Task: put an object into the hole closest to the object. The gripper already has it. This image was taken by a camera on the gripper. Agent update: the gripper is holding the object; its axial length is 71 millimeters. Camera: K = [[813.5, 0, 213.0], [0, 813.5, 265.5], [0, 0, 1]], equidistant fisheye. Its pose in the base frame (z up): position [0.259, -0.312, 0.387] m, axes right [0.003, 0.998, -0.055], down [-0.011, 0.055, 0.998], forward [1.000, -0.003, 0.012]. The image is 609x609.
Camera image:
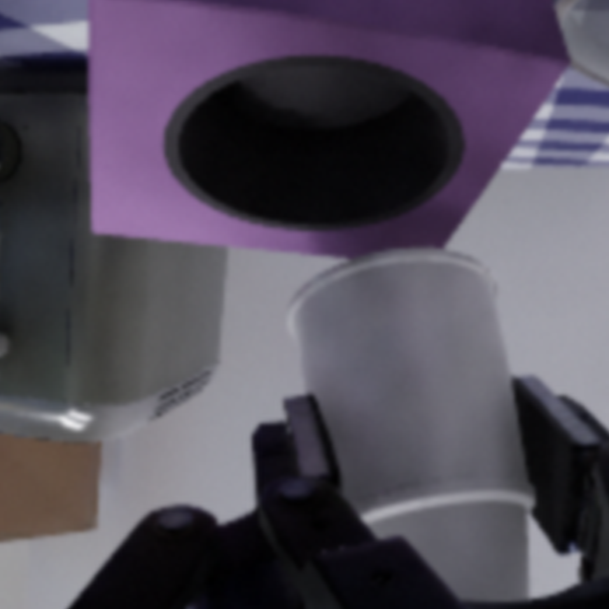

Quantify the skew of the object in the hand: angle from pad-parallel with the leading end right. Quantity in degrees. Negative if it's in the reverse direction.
-1

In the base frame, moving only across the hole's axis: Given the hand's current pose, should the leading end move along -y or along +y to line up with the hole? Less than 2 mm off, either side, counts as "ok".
-y

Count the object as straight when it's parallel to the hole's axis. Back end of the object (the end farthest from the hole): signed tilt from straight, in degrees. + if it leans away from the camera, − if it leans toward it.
-4°

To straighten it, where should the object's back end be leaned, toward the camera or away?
It should be leaned away from the camera.

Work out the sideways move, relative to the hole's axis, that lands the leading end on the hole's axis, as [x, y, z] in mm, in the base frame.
[-26.0, -20.8, -14.5]

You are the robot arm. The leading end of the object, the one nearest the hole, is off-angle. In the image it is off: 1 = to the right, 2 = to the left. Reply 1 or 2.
2

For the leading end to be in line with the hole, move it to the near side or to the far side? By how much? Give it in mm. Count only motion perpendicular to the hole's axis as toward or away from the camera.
Near side, 33.3 mm

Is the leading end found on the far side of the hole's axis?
Yes

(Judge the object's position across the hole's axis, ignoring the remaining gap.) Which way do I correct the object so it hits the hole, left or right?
left

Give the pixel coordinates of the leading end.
[392, 304]

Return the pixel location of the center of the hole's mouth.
[314, 155]

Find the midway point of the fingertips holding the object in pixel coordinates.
[408, 423]

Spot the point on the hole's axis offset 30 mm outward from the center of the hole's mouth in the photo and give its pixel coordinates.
[316, 296]

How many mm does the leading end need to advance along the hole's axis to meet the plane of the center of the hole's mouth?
16.2 mm

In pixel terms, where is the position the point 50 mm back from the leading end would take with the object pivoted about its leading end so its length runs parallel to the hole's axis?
[400, 537]

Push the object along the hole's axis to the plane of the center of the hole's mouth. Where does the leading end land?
[388, 239]
